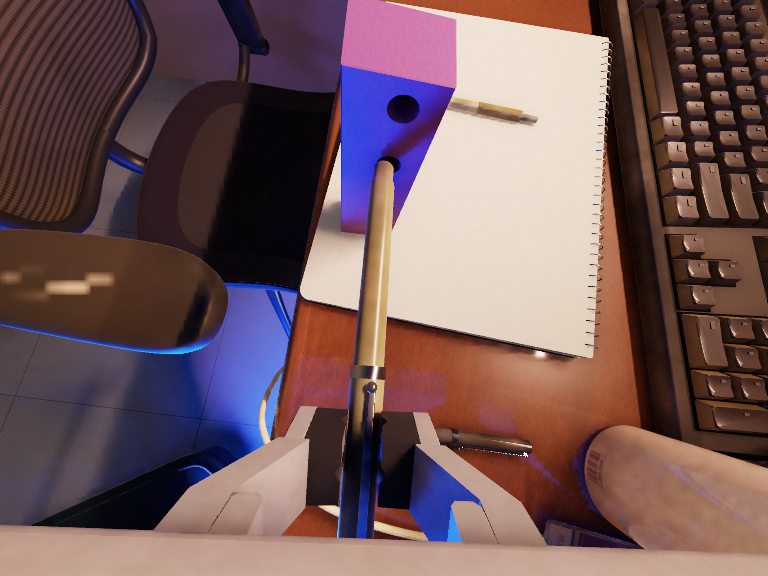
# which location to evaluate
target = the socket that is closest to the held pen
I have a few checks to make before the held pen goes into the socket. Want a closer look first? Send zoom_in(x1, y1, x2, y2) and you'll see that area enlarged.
zoom_in(320, 110, 460, 250)
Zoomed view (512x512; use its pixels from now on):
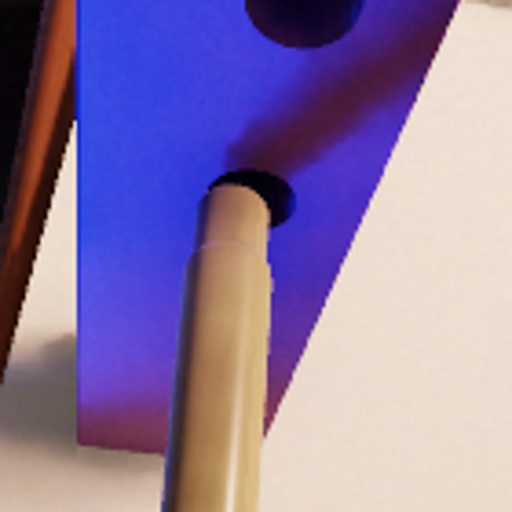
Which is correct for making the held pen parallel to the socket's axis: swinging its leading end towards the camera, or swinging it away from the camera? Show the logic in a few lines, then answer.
If it were straight, the held pen would be seen about 53° from end-on
It's seen about 46° from end-on
Its back end leans 53 - 46 = 7° towards the camera, so its leading end points away from the camera
Final answer: towards
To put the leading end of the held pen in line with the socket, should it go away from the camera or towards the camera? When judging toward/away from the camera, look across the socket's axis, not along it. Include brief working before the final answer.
Leading end at [232, 210], socket at [250, 201]
Gap along the axis ≈ 4.5 mm
Pushed straight in, it lands at [234, 178]
Its miss has a component of 22.0 px towards the camera
Scale that way ≈ 5.41 px/mm
Offset = 22.0 / 5.41 = 4.1 mm
Final answer: away
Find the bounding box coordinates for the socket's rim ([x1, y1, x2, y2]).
[204, 169, 297, 231]
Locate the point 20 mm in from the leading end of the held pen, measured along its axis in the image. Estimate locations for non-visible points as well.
[222, 346]
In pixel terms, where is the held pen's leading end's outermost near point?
[234, 181]
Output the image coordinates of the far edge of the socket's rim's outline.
[248, 231]
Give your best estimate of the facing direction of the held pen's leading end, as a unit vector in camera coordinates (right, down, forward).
[0.06, -0.94, 0.34]
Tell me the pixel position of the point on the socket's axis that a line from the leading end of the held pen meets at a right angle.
[249, 233]
